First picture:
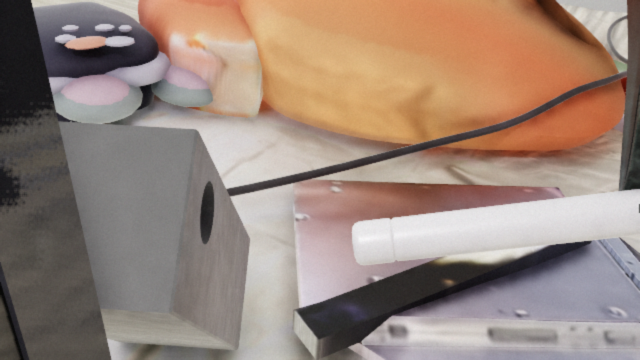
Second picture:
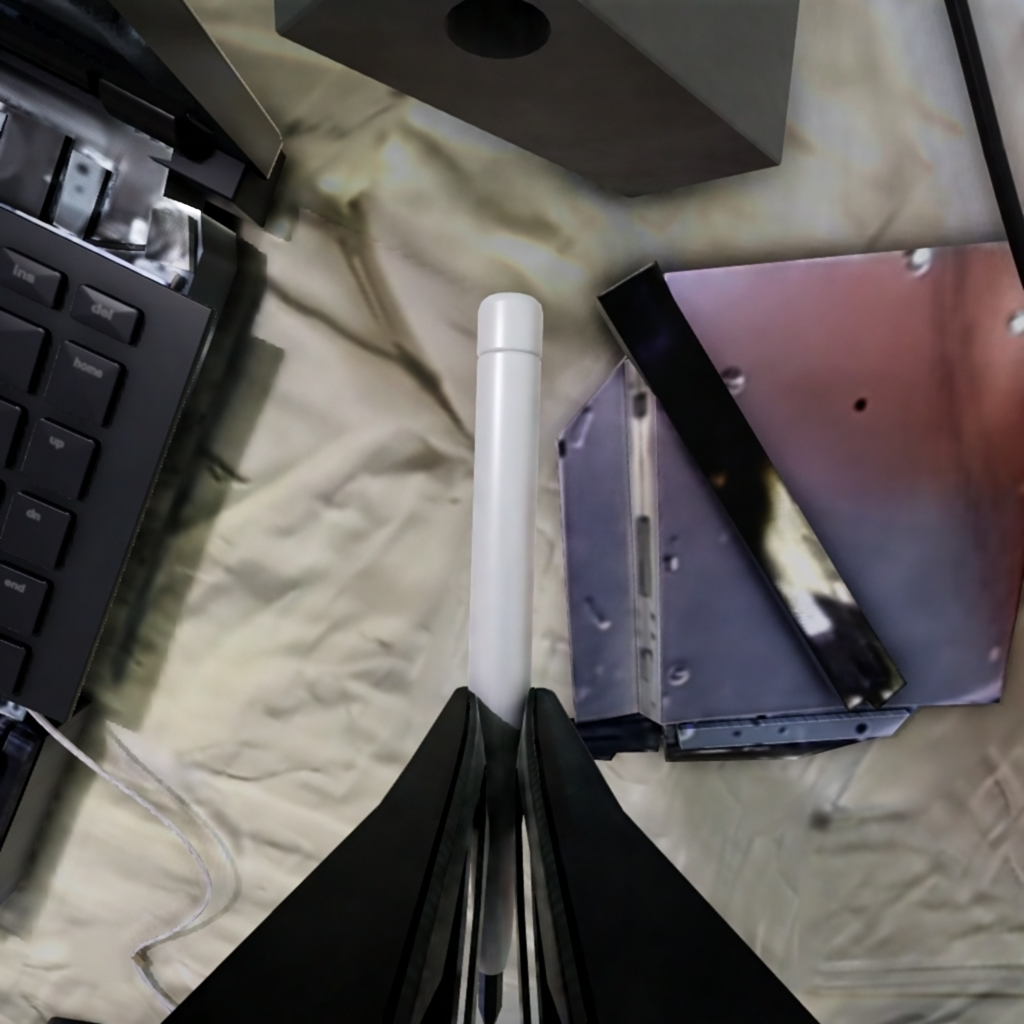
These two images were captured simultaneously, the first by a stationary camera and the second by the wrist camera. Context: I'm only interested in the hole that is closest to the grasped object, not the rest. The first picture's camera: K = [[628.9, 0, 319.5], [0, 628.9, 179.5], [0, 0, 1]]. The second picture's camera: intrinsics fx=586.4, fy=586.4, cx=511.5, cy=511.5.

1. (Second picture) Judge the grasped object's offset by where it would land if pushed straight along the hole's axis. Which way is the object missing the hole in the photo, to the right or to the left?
It's missing it to the right.

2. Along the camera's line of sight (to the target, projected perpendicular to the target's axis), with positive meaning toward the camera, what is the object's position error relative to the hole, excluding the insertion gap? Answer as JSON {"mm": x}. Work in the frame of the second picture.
{"mm": -7.9}

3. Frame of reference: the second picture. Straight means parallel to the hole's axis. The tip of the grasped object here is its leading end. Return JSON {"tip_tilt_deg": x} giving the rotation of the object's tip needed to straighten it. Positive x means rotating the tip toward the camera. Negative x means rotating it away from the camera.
{"tip_tilt_deg": 12}
